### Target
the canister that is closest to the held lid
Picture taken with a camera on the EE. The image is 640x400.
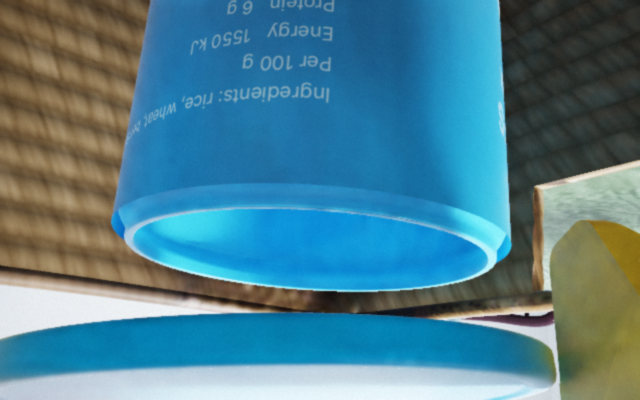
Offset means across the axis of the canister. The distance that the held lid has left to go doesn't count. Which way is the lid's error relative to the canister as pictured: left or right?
Left

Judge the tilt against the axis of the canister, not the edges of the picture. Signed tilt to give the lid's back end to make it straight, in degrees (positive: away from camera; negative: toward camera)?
+6°

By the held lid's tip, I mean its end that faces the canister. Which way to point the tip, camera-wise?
Toward the camera.

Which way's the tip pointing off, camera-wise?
Away from the camera.

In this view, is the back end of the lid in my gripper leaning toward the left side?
No

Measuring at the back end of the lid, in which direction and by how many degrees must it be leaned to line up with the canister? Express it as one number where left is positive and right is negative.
+4°

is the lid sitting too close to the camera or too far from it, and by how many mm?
too close to the camera, 27.0 mm

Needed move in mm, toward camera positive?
-27.0 mm
